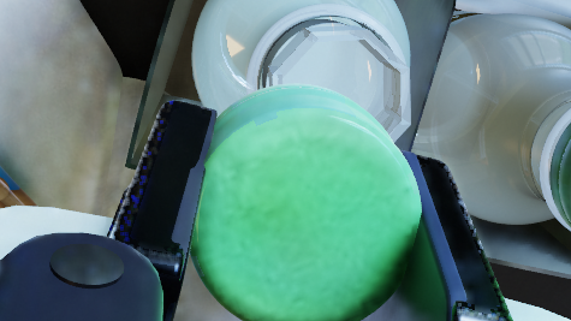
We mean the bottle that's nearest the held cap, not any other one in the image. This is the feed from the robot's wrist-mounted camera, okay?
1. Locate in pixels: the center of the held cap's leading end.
[294, 186]

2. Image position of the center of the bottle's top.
[342, 100]

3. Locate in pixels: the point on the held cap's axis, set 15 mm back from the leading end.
[304, 219]

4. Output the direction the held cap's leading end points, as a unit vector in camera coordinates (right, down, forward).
[-0.11, -0.14, 0.98]

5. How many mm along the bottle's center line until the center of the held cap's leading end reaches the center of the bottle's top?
Unclear from nearly end-on: probably 9 to 21 mm. A side view would help.

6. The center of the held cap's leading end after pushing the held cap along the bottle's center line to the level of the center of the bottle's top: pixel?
[287, 163]

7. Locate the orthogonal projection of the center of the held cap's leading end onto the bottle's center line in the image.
[357, 115]

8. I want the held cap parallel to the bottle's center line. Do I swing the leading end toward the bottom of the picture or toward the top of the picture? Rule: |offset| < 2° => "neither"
neither

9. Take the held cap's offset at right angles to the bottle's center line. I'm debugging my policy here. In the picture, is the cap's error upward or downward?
Downward
